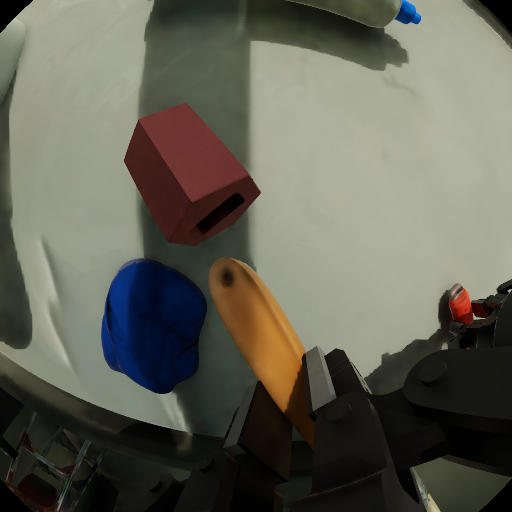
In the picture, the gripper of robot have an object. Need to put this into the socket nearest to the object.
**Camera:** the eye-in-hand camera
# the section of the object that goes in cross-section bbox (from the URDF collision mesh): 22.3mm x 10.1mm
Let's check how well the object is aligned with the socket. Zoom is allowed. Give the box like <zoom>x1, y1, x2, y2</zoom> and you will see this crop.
<zoom>30, 110, 340, 420</zoom>
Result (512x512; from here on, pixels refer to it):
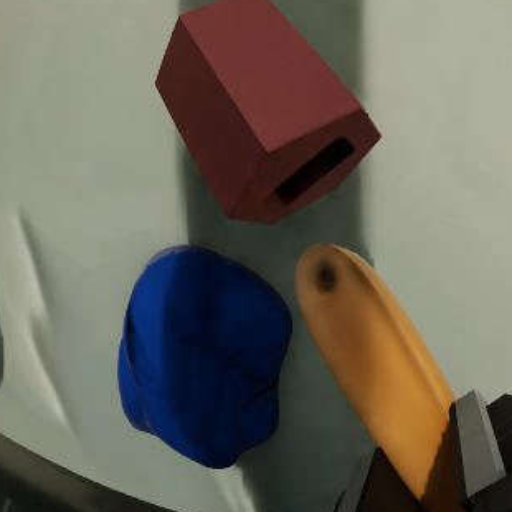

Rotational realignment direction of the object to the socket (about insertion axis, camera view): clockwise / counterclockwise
clockwise

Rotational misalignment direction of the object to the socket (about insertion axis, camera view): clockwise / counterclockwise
counterclockwise

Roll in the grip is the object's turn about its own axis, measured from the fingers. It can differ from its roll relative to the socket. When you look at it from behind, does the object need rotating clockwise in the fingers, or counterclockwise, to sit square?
clockwise

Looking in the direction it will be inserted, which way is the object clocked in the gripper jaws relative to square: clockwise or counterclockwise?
Counterclockwise

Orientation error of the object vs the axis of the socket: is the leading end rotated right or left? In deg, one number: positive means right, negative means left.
3

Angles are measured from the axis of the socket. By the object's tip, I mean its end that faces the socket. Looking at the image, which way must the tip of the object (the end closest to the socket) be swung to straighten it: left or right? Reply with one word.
left

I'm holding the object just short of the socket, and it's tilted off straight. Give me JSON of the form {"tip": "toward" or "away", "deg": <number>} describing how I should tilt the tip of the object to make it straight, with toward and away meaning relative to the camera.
{"tip": "toward", "deg": 18}

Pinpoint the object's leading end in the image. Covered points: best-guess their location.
(313, 251)

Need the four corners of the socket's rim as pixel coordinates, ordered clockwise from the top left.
(260, 202), (341, 134), (357, 149), (285, 208)

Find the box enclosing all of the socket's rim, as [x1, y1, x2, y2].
[260, 134, 357, 208]

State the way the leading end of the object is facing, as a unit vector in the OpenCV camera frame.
[-0.50, -0.74, 0.44]

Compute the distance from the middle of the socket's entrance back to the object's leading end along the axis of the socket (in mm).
18.4

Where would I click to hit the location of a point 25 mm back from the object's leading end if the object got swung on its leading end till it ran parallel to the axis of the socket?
(367, 328)

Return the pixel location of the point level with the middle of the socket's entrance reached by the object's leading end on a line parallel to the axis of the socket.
(278, 198)

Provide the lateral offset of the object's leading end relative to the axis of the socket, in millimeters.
11.4
